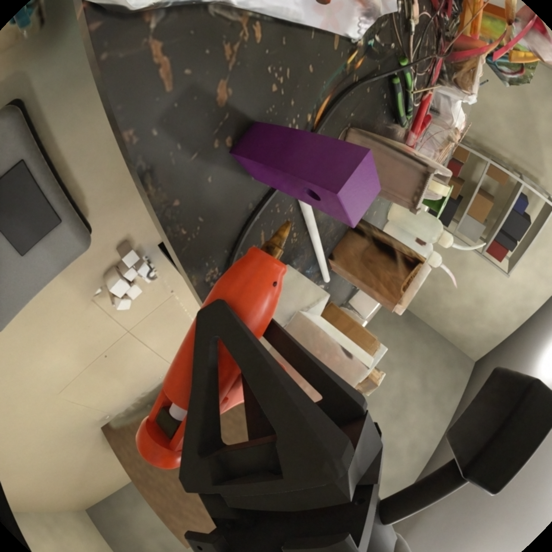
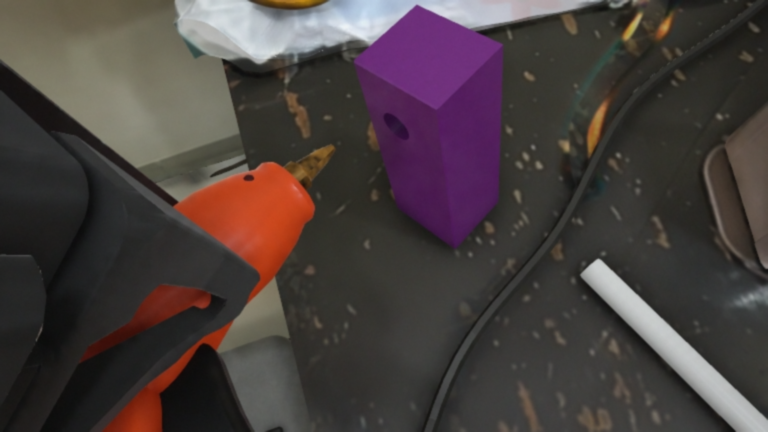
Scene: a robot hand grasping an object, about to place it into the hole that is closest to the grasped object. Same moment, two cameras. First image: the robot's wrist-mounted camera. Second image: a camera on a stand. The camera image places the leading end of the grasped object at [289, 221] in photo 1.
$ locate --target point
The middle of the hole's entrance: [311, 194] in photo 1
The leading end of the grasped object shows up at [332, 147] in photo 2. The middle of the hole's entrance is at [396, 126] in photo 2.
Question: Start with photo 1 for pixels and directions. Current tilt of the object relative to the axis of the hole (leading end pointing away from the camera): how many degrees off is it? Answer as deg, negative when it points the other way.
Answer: +3
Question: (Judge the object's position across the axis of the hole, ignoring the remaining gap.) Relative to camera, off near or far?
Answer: Near
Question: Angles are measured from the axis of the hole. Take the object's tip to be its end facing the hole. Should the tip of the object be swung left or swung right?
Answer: It should be swung right.
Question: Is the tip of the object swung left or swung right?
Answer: It's swung left.
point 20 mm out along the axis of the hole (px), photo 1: [289, 223]
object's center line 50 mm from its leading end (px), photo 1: [236, 311]
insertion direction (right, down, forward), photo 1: [0.60, -0.80, -0.06]
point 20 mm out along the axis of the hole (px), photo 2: [354, 167]
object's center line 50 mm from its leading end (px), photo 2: [206, 252]
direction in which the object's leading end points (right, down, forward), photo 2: [0.68, -0.64, 0.36]
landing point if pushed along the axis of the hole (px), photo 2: [376, 106]
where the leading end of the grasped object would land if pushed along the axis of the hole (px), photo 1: [313, 189]
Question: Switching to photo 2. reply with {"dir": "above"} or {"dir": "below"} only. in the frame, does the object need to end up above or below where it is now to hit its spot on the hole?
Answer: {"dir": "below"}
